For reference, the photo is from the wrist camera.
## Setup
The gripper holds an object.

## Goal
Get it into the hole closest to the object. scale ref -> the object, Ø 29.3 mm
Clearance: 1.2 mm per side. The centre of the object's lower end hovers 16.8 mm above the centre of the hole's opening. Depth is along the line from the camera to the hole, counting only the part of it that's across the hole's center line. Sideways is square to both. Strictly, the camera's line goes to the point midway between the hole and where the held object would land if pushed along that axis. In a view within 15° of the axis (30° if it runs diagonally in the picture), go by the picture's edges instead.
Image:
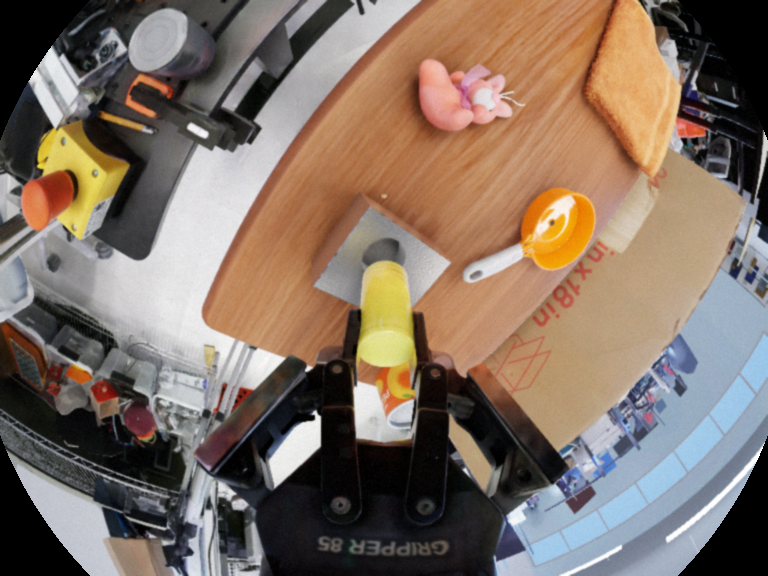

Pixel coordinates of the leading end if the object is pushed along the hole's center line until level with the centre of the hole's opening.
[378, 266]
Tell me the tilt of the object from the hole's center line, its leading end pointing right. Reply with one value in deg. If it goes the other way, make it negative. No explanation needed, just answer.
15.0
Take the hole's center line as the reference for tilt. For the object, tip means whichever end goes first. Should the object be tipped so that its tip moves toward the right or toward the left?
Its tip should move toward the left.
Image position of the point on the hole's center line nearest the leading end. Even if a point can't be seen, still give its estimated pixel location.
[391, 270]
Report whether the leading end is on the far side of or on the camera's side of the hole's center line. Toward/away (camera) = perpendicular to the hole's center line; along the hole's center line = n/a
far side
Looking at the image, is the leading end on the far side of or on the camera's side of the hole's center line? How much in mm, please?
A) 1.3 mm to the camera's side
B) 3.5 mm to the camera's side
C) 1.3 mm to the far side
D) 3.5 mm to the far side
D
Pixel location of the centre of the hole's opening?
[384, 258]
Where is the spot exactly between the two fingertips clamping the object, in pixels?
[386, 321]
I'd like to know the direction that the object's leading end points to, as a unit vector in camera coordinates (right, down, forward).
[0.00, -0.62, 0.78]
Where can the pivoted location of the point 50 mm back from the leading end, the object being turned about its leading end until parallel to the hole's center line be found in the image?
[410, 329]
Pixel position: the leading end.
[385, 278]
